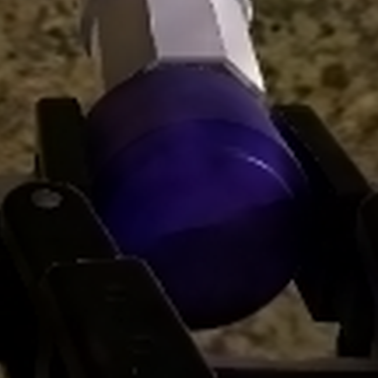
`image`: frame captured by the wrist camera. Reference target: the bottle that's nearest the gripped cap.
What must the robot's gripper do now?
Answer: Tilt the gripped cap's back end 6° left and 21° away from the camera, pivoting on its leading end. Move the gripped cap 3.3 mm right. Then push it straight on.

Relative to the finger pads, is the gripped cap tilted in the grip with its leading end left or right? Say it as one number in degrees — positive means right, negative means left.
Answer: -1

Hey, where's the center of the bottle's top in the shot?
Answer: (181, 118)

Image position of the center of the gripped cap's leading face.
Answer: (170, 158)

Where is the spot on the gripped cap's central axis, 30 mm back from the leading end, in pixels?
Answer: (205, 242)

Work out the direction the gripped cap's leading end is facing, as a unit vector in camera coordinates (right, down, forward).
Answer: [-0.02, -0.38, 0.93]

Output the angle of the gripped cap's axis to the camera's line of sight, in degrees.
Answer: 27°

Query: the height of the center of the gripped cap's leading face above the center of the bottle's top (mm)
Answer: 9.4 mm

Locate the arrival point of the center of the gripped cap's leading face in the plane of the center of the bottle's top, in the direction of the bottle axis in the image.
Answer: (164, 122)

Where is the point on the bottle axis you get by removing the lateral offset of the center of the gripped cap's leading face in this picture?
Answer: (188, 154)
